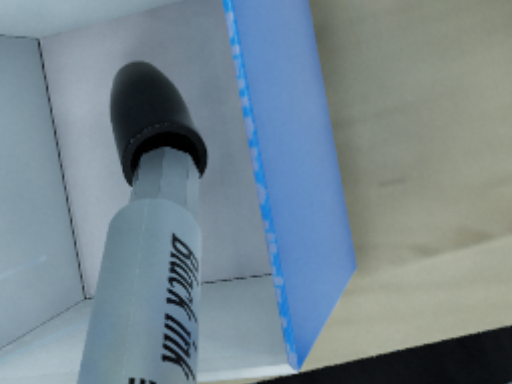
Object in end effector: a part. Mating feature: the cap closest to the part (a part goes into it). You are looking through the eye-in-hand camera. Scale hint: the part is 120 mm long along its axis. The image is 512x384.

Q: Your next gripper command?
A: Swing the part's tail end 13 degrees right and 4 degrees farther from the camera, pivoting on its leading end. Shift the part 2 mm closer to the camera. Then push it straight in.
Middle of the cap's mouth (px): (165, 162)
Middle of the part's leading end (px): (166, 174)
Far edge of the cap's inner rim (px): (175, 190)
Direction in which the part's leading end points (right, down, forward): [0.07, -0.46, 0.89]
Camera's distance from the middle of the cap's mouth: 21.5 cm
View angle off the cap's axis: 32 degrees
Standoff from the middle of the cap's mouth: 3 mm
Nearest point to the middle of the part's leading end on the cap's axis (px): (167, 168)
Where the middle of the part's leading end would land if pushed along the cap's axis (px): (164, 168)
